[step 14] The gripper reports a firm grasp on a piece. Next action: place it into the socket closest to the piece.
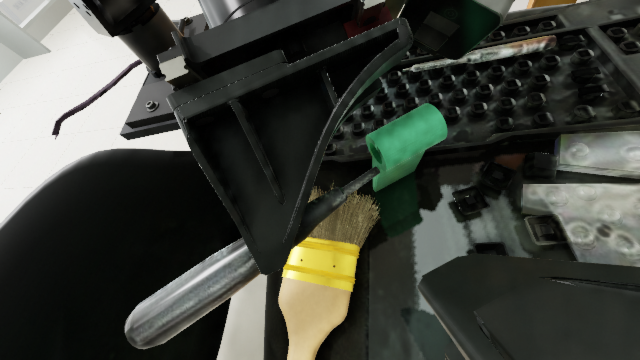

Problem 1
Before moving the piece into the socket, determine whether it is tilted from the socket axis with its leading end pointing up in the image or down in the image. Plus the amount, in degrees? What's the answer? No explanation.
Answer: 6 degrees up
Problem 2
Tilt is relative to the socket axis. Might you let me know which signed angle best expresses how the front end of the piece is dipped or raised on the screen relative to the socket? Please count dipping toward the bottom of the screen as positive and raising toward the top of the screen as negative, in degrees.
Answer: -6°
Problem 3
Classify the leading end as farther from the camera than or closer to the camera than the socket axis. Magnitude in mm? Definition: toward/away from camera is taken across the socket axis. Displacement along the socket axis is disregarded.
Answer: Hard to tell from this view: somewhere between 5 mm closer and 6 mm farther. I'd look again from closer, or from another side.
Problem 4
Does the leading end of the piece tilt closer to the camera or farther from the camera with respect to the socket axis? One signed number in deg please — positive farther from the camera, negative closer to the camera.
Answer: 1
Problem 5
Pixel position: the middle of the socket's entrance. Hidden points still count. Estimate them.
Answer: (375, 153)
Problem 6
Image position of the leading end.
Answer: (377, 169)
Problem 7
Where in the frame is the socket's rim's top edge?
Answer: (369, 142)
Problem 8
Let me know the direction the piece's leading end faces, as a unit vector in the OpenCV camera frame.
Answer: [0.83, -0.56, 0.02]
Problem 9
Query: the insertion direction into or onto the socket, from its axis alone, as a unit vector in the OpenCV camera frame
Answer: [0.88, -0.48, 0.00]
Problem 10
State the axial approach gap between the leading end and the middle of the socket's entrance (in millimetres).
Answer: 4
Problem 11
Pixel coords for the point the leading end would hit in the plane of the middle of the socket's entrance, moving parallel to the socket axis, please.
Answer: (384, 166)
